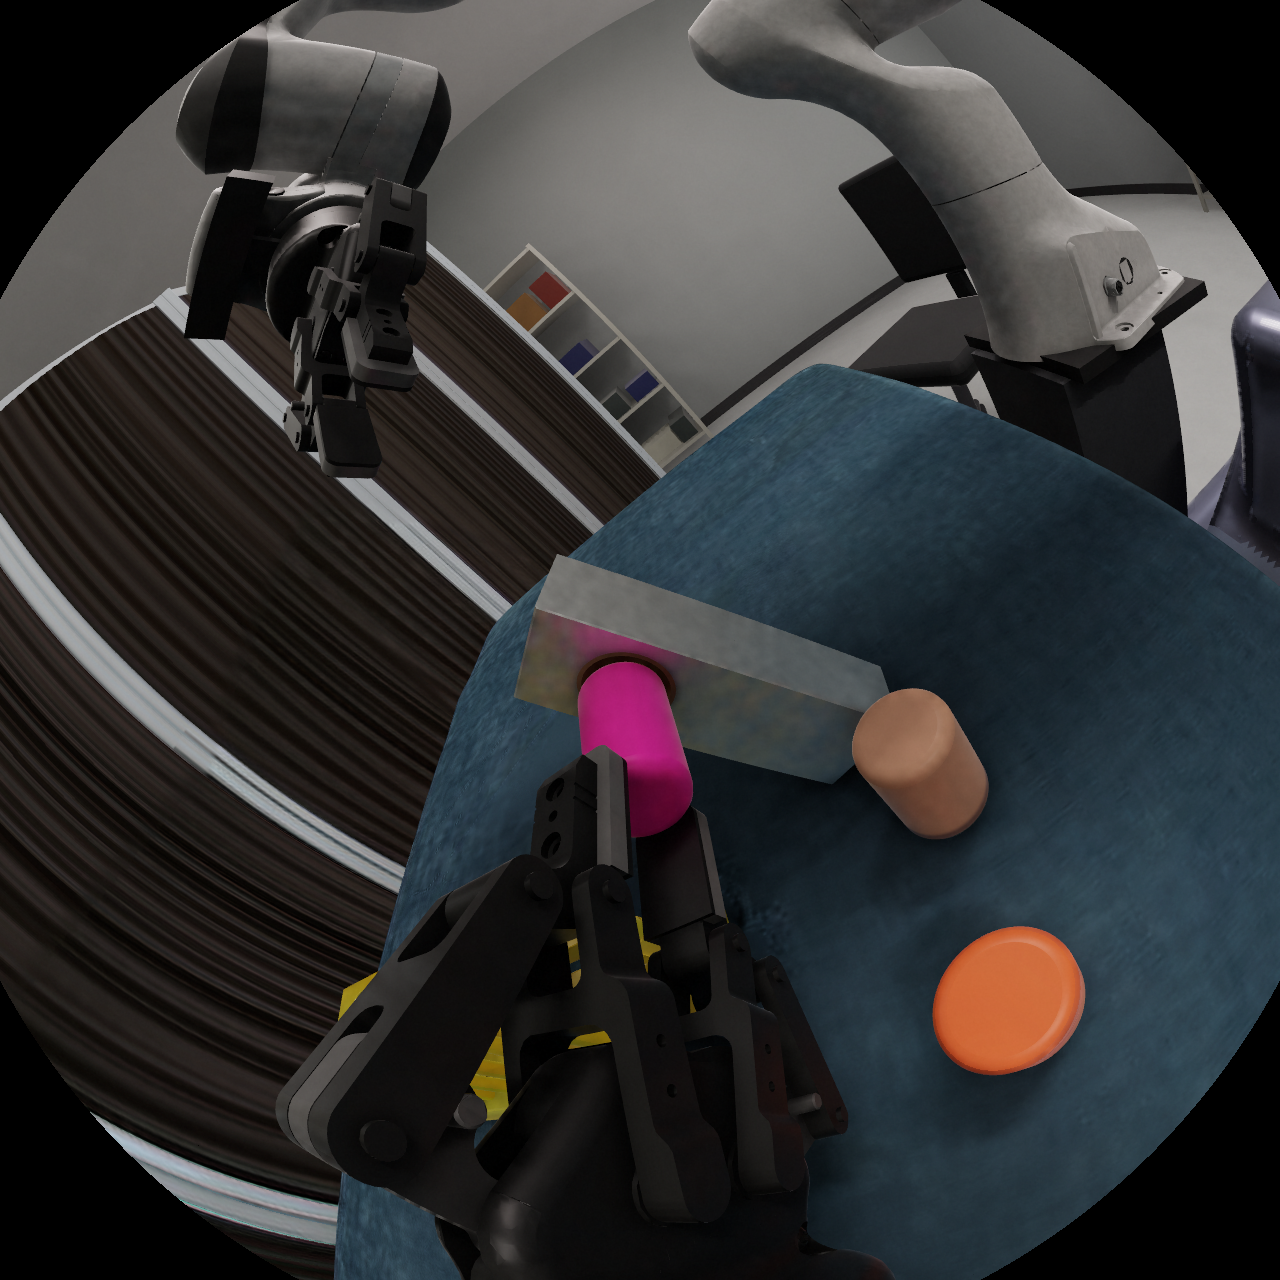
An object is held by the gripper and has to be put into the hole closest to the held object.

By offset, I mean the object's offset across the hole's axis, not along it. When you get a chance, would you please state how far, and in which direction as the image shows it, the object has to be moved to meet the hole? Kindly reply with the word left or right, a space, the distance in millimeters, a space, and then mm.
right 1 mm
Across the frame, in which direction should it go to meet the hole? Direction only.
right
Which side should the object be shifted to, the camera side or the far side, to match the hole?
The far side, 2 mm.
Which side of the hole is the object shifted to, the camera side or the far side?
The camera side, 2 mm.
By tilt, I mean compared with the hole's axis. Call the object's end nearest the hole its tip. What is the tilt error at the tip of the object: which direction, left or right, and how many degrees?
Left, 13°
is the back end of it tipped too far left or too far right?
right
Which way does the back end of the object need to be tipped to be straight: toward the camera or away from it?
The back end needs to be tipped away from the camera.
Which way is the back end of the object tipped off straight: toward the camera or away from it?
The back end is tipped toward the camera.
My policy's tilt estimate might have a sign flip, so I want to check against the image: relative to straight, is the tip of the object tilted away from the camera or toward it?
The tip is tilted away from the camera.
